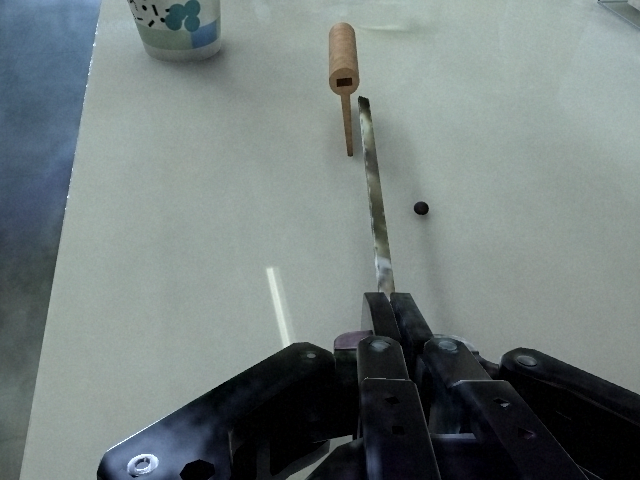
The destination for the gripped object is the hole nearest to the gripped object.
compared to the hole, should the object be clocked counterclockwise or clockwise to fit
counterclockwise
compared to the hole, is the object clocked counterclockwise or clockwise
clockwise
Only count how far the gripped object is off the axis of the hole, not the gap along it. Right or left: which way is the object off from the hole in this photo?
It's off to the right.
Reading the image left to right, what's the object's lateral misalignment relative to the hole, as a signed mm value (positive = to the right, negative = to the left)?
+9.7 mm
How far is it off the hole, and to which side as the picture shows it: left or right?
9.7 mm to the right
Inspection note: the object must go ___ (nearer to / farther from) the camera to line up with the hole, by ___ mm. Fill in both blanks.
Nearer to, 7.0 mm
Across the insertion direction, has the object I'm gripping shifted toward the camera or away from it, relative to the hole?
It has shifted away from the camera.
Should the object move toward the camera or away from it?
toward
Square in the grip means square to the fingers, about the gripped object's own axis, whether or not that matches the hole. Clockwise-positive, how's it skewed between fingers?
+17°
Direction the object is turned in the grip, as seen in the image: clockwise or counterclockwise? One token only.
clockwise
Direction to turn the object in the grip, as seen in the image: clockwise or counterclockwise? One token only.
counterclockwise
